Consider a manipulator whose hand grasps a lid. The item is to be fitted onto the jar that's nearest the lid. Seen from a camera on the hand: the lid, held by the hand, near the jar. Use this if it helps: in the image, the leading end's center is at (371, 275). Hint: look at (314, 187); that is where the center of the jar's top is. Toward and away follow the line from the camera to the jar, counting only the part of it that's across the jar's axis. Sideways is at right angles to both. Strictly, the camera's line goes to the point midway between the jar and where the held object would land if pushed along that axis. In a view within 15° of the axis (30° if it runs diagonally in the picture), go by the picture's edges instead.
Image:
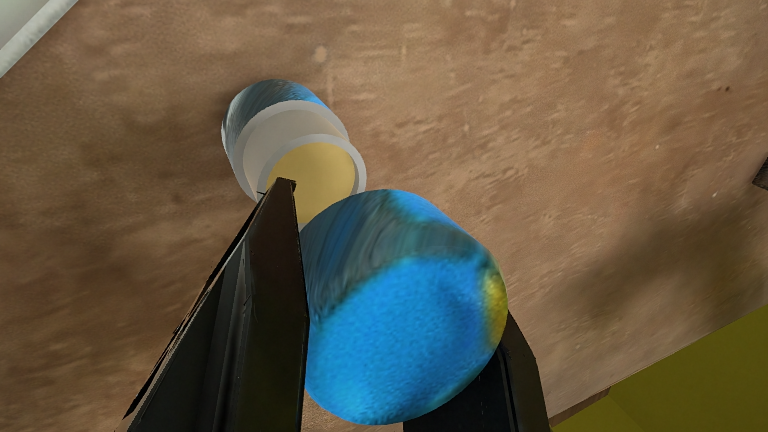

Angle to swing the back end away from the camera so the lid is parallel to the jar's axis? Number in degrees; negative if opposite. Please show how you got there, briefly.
Leading end at (371, 275)
10 mm back along its center line: (392, 307)
If it were straight, that would be at (396, 312)
The difference has a component of 5.8 px toward the camera
At about 3.94 px/mm, that's 5.8 / 3.94 = 1.5 mm
Its back end leans asin(1.5 / 10) = 9° that way, so its leading end points away from the camera
Answer: 9

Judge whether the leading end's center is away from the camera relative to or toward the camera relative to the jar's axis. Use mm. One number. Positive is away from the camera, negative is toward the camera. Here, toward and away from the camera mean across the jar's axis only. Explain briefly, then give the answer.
Leading end at (371, 275), jar at (314, 187)
Gap along the axis ≈ 34.5 mm
Pushed straight on, it lands at (312, 187)
Its miss has a component of 1.5 px toward the camera
Scale that way ≈ 3.57 px/mm
Offset = 1.5 / 3.57 = 0.4 mm
Answer: -0.4
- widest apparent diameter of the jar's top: 114 px
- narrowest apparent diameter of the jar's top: 96 px
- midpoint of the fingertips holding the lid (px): (366, 212)
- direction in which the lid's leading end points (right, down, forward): [-0.37, -0.40, 0.84]
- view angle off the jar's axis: 33°
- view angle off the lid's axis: 38°
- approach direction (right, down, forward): [-0.43, -0.50, 0.75]
